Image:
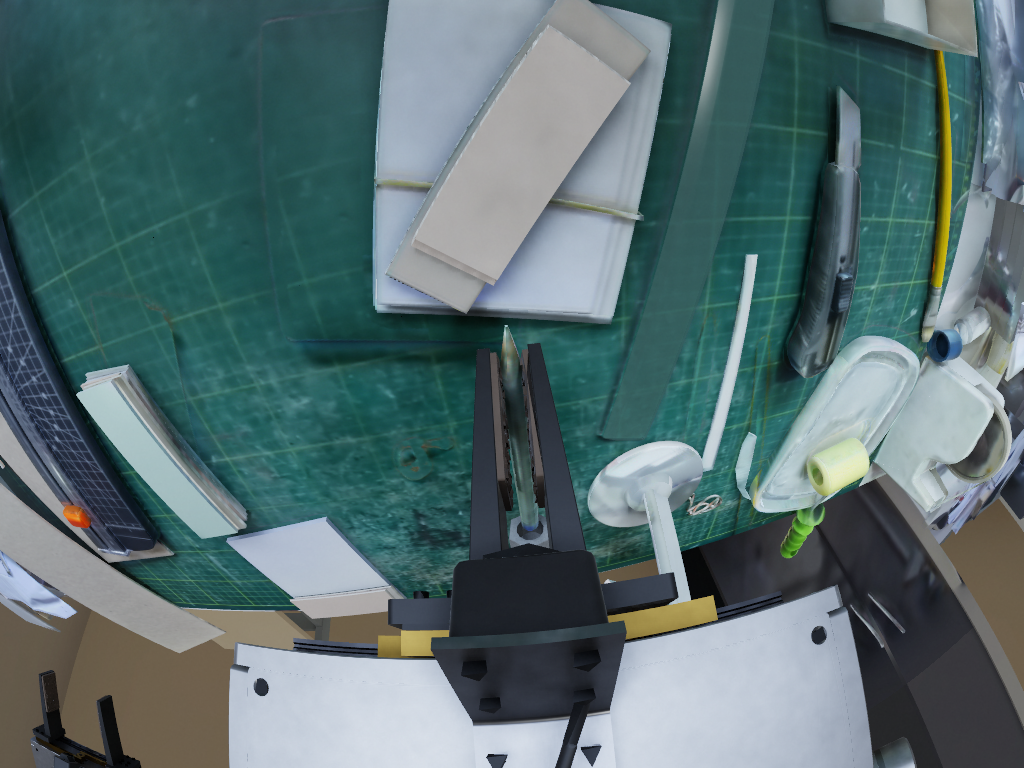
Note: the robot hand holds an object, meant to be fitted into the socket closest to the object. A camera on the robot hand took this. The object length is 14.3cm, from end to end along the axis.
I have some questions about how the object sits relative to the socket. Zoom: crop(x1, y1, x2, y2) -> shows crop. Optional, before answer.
crop(480, 480, 580, 580)
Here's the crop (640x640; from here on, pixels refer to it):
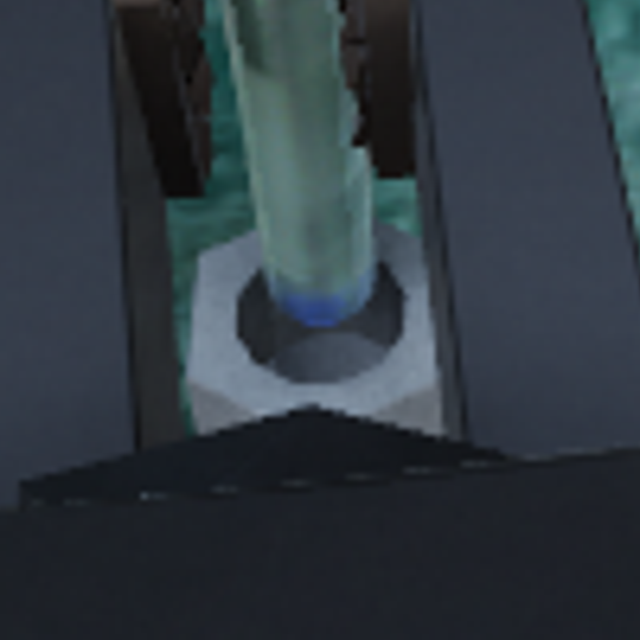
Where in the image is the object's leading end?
(321, 283)
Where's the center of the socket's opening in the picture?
(320, 313)
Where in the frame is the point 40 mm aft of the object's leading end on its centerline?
(295, 68)
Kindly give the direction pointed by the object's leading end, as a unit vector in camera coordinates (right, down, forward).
[0.08, 0.67, 0.74]
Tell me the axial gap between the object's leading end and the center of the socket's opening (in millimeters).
1.2 mm
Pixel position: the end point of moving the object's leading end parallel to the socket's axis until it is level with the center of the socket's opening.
(322, 290)
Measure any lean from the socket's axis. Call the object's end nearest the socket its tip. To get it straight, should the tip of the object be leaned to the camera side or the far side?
Lean it 11° to the camera side.
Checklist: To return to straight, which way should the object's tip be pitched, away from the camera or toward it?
The tip should be pitched 11° toward the camera.
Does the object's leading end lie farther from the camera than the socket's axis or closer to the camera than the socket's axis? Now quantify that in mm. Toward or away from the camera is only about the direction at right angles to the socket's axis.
Farther, 2.5 mm
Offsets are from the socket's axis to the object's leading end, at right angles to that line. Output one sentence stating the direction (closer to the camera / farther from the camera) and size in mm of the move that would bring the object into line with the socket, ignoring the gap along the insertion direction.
Move it 2.5 mm closer to the camera.
